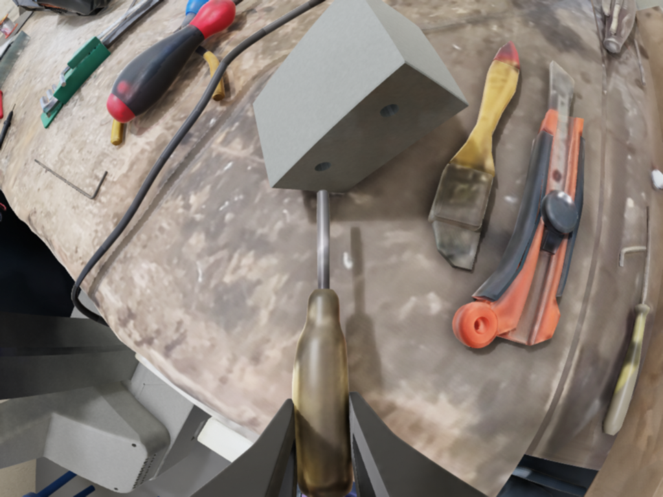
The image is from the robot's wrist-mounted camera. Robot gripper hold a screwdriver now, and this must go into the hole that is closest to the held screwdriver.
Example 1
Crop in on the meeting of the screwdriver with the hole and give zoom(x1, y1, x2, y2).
zoom(260, 150, 390, 280)
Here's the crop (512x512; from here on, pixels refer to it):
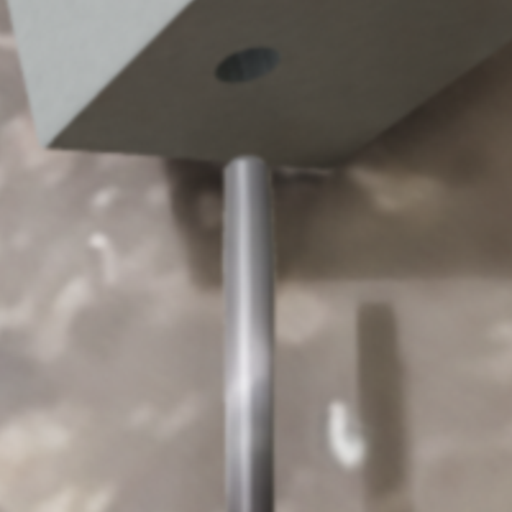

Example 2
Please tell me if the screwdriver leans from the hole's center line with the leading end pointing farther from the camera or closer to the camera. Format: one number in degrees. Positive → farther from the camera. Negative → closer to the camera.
3

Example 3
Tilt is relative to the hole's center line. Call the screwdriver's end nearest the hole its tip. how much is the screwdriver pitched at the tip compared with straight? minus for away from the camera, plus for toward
-3°

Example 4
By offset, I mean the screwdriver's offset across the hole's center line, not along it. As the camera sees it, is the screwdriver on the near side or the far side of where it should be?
the far side

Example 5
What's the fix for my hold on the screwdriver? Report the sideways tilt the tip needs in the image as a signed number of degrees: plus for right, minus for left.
-14°

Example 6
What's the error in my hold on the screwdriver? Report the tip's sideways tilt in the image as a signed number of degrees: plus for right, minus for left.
14°

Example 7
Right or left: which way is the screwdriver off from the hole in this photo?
It's off to the left.

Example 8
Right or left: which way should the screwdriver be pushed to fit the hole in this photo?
It should be pushed to the right.
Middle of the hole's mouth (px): (247,65)
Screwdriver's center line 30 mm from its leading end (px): (253,466)
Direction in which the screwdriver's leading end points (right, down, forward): [-0.03, -0.97, 0.26]
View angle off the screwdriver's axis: 65 degrees
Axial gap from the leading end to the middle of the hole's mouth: 8 mm
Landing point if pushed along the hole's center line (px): (227,94)
